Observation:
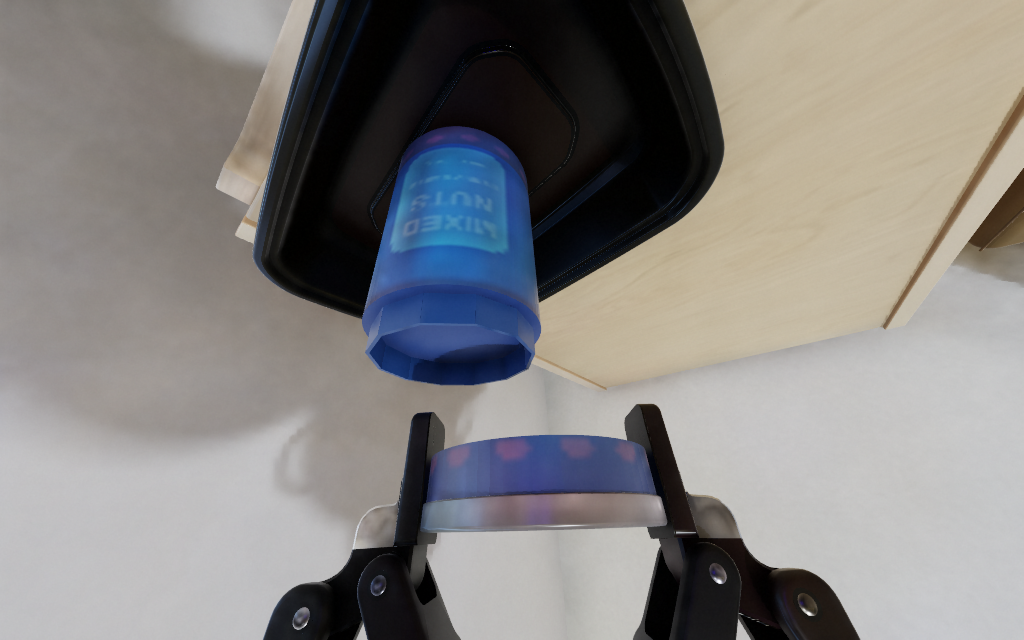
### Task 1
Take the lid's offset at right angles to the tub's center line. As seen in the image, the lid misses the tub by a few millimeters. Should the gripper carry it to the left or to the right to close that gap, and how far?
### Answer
To the left, 31 mm
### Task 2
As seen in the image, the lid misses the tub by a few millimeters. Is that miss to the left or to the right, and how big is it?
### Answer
To the right, 31 mm
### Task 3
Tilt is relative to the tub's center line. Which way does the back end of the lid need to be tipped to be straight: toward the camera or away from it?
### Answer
The back end needs to be tipped away from the camera.
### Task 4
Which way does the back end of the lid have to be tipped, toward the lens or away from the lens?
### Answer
Away from the lens
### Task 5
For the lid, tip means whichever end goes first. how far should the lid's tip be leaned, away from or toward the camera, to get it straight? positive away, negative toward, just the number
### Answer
-5°
